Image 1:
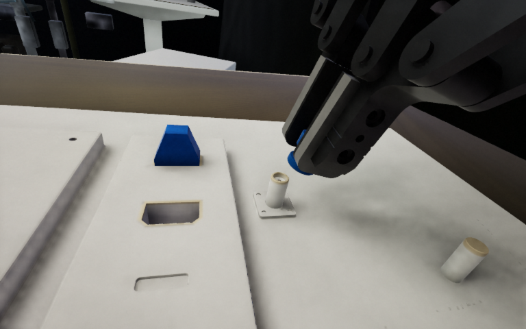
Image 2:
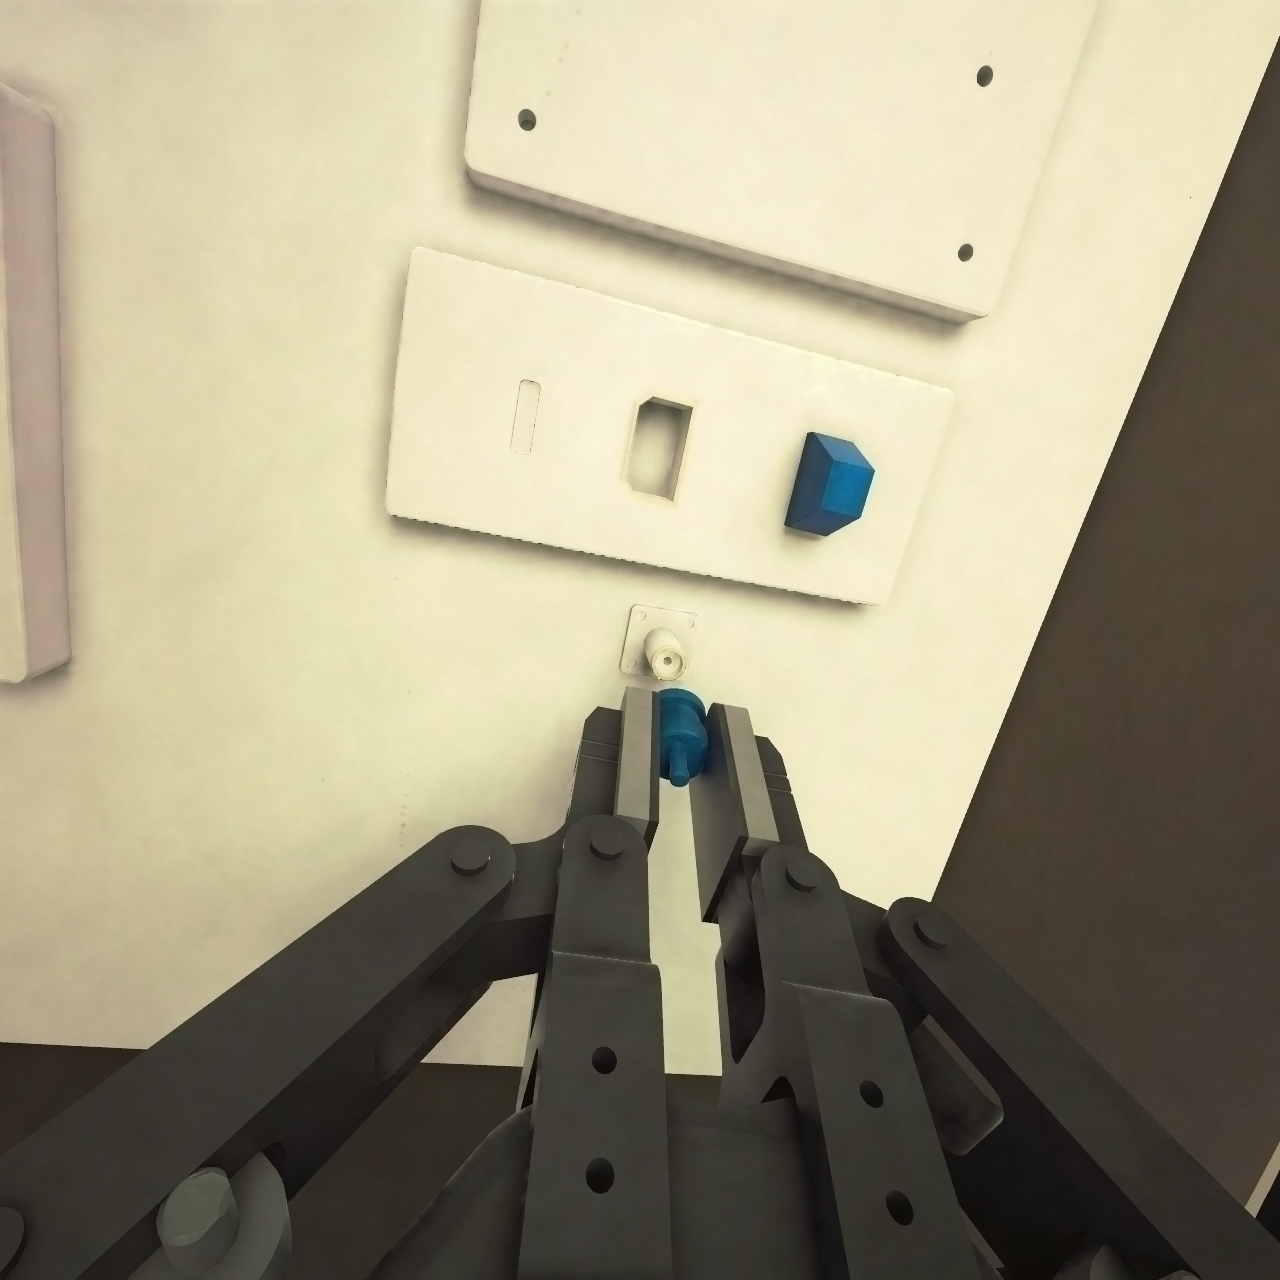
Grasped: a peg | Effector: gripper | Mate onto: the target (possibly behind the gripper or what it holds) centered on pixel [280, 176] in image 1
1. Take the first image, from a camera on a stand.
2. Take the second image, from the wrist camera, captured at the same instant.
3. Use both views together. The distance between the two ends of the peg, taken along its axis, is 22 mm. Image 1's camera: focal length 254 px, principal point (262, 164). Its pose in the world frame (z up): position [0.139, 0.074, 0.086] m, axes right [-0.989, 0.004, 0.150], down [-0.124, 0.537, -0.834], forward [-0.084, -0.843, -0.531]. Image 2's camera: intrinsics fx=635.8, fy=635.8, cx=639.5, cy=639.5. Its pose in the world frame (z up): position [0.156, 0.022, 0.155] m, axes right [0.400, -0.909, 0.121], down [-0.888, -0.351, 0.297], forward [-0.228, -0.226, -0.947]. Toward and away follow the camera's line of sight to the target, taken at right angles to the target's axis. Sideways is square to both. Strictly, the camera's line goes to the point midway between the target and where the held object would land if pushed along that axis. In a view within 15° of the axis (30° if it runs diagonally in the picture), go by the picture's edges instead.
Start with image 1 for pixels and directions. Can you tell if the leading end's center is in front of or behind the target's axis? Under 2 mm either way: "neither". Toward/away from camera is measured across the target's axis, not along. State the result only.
behind

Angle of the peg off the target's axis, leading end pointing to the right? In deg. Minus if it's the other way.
-14

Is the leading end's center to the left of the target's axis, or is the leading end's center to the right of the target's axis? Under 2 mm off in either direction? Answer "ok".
right

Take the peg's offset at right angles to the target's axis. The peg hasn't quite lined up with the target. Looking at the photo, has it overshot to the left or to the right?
It has overshot to the right.
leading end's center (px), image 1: (300, 165)
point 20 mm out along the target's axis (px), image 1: (289, 136)
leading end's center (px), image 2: (673, 712)
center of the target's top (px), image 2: (669, 664)
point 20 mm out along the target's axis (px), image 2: (686, 699)
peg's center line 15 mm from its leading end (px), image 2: (676, 757)
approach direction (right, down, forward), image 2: [-0.12, -0.30, 0.95]
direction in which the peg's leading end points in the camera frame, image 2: [0.00, -0.50, 0.86]
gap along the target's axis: 4.4 mm
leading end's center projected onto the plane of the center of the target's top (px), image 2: (670, 704)
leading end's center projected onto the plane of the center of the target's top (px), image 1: (298, 173)
